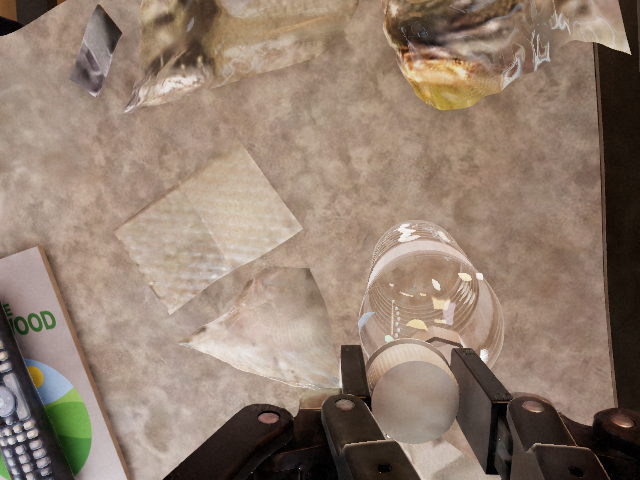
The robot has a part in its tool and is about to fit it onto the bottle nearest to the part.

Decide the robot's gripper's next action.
Tilt the part's rear end 9° to the left, pivoting on its leading end. Shift the part 11.6 mm to the right and 2.5 mm away from the viewer. Then push it straight on.
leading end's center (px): (406,381)
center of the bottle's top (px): (439,369)
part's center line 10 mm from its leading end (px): (411,394)
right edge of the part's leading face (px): (451,375)
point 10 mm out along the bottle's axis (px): (441,381)
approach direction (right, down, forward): [0.15, -0.16, 0.98]
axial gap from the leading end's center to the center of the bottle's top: 13.6 mm
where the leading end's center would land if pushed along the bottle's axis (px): (405,365)
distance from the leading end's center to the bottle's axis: 11.9 mm
